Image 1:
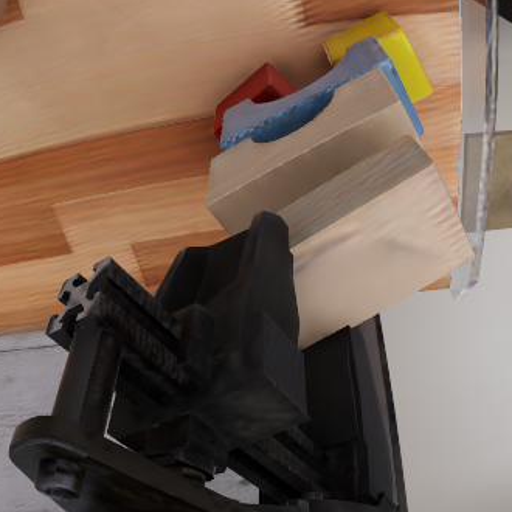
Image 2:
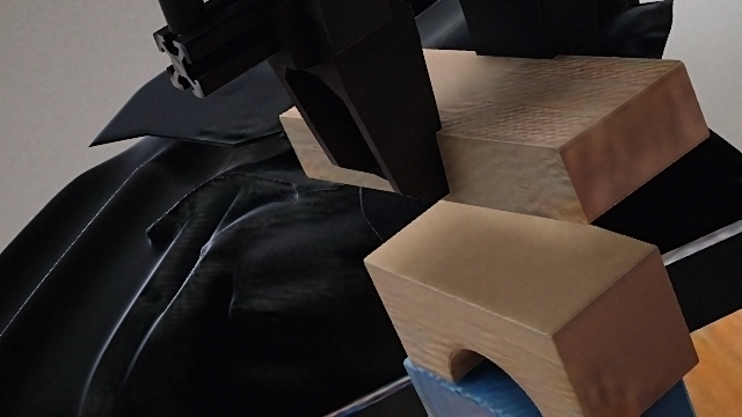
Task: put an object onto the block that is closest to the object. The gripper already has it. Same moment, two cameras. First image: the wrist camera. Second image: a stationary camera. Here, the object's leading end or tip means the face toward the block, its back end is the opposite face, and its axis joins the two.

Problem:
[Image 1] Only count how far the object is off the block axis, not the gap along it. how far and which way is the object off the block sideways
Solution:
17 mm left
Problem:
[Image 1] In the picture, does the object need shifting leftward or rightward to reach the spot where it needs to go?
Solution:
It needs shifting rightward.
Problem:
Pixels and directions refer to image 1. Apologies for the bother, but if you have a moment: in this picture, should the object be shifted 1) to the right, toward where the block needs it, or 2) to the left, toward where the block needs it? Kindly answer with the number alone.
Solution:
1
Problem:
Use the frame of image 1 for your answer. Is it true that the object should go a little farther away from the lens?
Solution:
No
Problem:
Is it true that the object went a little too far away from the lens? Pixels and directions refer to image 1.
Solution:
Yes
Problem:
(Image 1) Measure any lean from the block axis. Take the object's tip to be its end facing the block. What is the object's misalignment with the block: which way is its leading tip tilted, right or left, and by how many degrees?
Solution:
Left, 8 degrees
